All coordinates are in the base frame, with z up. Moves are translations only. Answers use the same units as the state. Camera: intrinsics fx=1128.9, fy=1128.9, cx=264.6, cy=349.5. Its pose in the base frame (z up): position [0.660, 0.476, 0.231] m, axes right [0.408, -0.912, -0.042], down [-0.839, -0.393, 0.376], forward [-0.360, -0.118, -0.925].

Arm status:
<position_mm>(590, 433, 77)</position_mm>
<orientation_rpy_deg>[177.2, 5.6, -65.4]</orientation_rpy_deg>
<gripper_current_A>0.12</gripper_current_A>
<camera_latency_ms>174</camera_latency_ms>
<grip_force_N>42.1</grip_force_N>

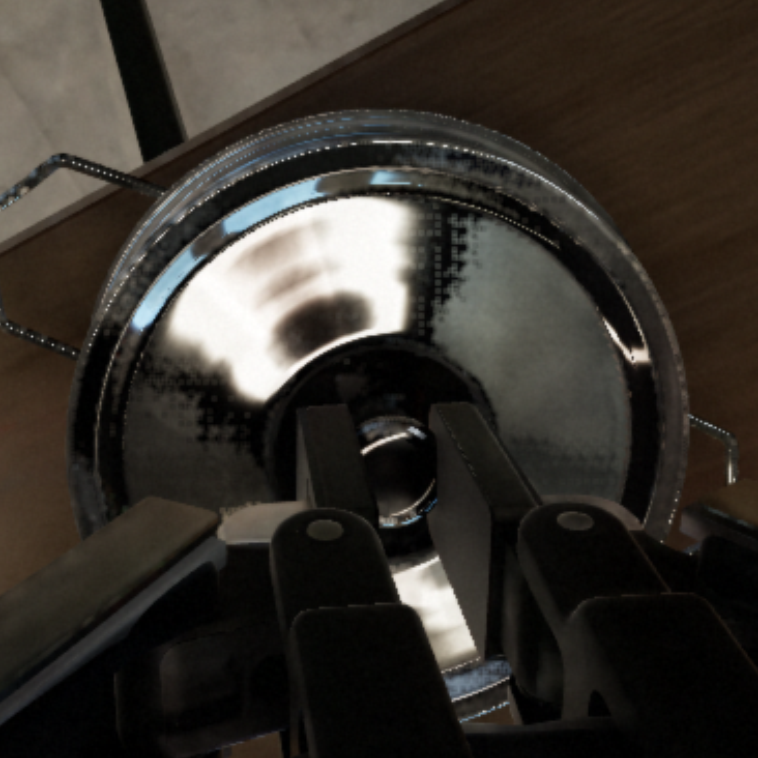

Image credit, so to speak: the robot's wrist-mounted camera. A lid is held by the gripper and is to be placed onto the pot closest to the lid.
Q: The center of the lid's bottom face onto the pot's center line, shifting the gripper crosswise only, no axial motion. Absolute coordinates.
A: (591, 434, 77)

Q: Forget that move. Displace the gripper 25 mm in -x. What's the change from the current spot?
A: (-25, 0, 0)
